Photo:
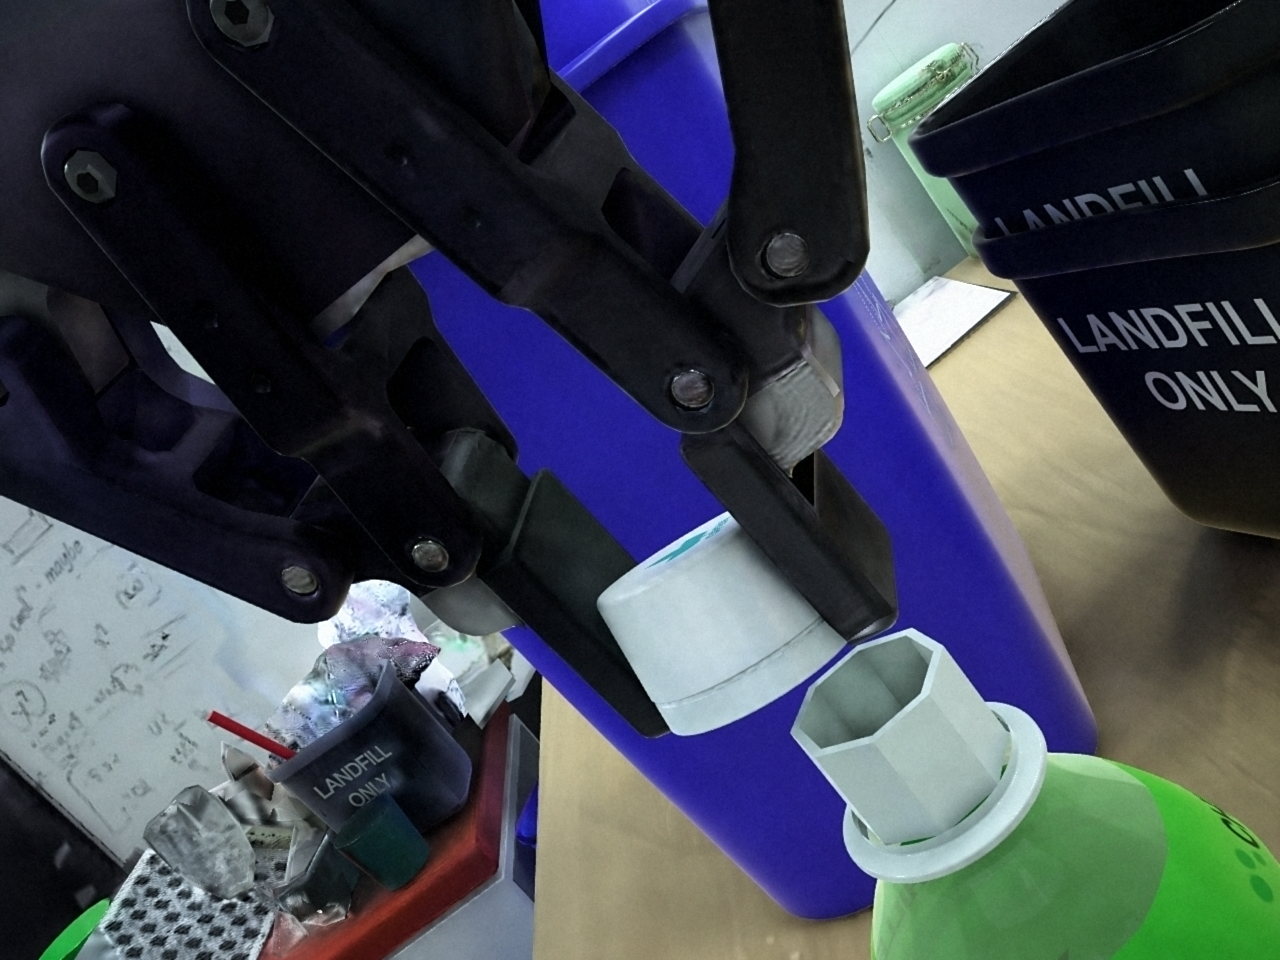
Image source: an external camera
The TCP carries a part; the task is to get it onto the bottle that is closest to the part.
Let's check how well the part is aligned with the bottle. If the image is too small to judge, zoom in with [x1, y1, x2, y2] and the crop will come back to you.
[640, 450, 1150, 960]
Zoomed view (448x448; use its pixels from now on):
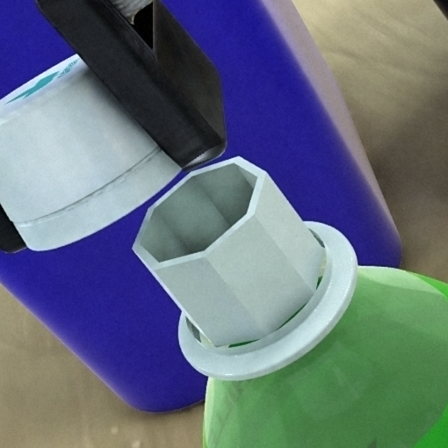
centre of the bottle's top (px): (198,210)
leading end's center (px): (109,197)
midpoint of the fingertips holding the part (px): (116,169)
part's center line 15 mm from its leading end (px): (59,115)
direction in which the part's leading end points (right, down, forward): [0.52, 0.85, 0.03]
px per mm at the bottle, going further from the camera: 3.2
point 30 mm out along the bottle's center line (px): (87,67)
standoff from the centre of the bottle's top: 10.5 mm
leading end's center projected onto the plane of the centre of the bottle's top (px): (148,245)
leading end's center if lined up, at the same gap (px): (160,161)
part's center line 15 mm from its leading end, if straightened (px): (52,126)
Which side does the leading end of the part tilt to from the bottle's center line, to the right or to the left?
left
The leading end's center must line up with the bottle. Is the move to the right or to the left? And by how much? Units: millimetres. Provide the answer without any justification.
9.6 mm right
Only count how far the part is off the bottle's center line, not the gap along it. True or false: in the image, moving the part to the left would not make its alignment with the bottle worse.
False
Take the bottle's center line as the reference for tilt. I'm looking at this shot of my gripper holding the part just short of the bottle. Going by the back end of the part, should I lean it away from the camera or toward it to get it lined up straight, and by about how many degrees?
Toward the camera, 12°
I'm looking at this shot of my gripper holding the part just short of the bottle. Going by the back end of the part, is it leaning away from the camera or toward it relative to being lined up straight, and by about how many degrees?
Away from the camera, 12°
